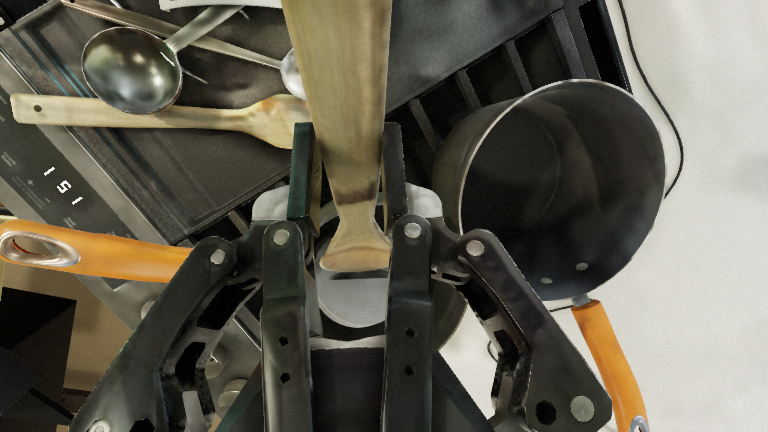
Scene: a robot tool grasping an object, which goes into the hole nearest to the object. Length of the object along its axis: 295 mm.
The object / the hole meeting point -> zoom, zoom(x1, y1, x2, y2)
zoom(270, 150, 540, 420)
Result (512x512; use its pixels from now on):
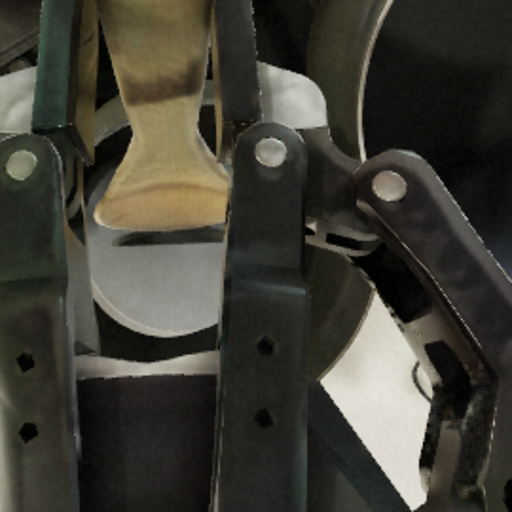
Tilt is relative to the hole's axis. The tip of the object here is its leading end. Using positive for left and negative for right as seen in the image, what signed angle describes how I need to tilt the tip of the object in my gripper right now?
11°
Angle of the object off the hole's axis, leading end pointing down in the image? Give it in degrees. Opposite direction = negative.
1
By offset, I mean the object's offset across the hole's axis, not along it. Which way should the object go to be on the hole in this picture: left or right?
right
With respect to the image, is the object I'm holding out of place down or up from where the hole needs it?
up
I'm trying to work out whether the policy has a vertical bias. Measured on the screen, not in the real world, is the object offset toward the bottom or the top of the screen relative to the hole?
Top
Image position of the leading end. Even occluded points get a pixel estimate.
(173, 225)
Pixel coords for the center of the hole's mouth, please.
(176, 234)
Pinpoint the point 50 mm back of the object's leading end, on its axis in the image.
(170, 197)
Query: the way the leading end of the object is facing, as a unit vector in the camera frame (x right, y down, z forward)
[-0.04, 0.37, 0.93]
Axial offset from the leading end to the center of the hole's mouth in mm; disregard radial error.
Hard to tell from this far: roughly 0 to 33 mm. A closer look would help.
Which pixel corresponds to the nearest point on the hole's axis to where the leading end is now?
(181, 229)
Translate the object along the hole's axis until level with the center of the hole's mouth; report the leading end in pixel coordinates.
(168, 231)
